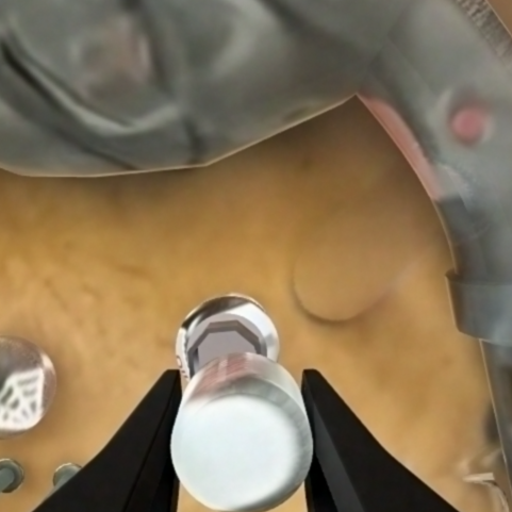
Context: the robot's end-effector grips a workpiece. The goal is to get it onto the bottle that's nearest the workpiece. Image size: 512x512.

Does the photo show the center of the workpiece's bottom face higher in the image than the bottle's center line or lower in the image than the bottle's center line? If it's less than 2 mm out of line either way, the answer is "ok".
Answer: Lower

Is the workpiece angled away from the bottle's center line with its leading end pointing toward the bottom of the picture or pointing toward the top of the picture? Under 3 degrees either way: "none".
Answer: Up
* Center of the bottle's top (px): (225,363)
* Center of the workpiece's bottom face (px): (242,412)
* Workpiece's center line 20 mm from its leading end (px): (241,451)
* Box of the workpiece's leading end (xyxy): [181, 352, 303, 471]
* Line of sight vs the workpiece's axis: 20 degrees
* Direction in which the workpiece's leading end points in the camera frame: [0.02, -0.09, 1.00]
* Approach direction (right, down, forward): [0.01, -0.02, 1.00]

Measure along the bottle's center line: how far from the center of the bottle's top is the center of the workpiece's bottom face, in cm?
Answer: Can't tell exactly when looking along the axis: roughly 2.60 to 4.10 cm. A look from the side would settle it.
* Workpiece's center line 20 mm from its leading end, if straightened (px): (242,443)
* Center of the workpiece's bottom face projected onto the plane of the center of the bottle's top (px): (241,383)
